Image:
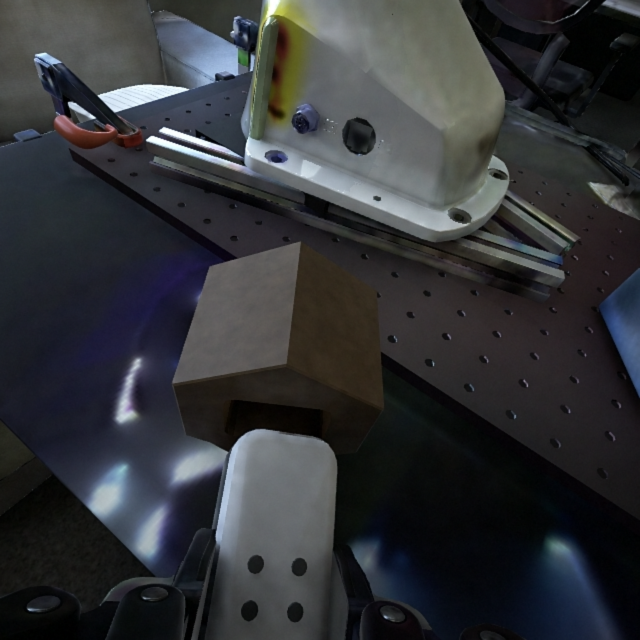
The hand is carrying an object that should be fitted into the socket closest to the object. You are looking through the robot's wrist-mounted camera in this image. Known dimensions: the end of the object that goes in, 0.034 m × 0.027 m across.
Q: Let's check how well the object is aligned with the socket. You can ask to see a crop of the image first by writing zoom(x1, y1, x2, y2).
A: zoom(90, 260, 470, 640)
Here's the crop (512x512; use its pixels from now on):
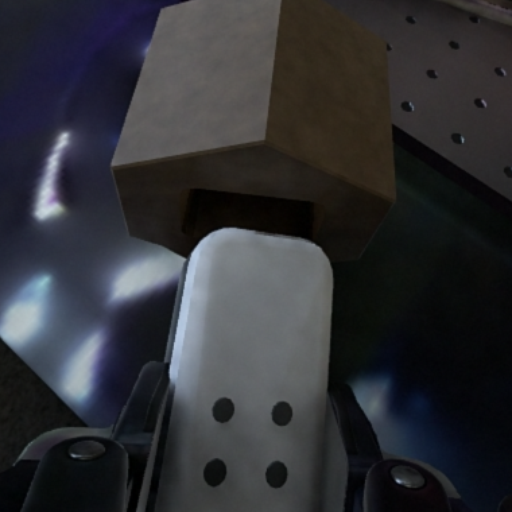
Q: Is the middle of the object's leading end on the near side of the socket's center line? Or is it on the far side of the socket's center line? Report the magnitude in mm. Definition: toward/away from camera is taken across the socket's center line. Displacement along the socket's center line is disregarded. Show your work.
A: Leading end at [258, 239], socket at [250, 220]
Gap along the axis ≈ 7.6 mm
Pushed straight in, it lands at [261, 211]
Its miss has a component of 10.1 px to the near side
Scale that way ≈ 1.61 px/mm
Offset = 10.1 / 1.61 = 6.3 mm
Answer: near side, 6.3 mm
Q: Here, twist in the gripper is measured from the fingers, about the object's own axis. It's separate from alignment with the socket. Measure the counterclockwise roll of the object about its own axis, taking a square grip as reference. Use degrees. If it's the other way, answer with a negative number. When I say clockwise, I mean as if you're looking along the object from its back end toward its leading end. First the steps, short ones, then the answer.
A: Across its leading end, its midline runs from [208, 232] to [307, 246]
Square in the fingers, that would run from [207, 234] to [309, 245]
So it's rolled about 10° clockwise
Answer: -10
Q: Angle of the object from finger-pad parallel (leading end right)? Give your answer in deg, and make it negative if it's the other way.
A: -1
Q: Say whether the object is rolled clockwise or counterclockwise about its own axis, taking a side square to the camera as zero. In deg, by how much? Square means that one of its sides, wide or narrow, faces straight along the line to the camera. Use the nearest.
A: clockwise, 12°
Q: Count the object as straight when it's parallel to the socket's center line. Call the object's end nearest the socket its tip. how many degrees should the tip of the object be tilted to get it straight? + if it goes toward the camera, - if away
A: -11°
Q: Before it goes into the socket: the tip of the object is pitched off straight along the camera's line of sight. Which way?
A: Toward the lens
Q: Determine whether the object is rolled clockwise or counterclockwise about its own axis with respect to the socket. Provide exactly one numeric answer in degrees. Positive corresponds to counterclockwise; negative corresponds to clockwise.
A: -10
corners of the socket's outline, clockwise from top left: [178, 186], [330, 203], [310, 249], [181, 235]
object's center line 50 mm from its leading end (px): [229, 484]
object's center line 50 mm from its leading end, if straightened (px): [231, 488]
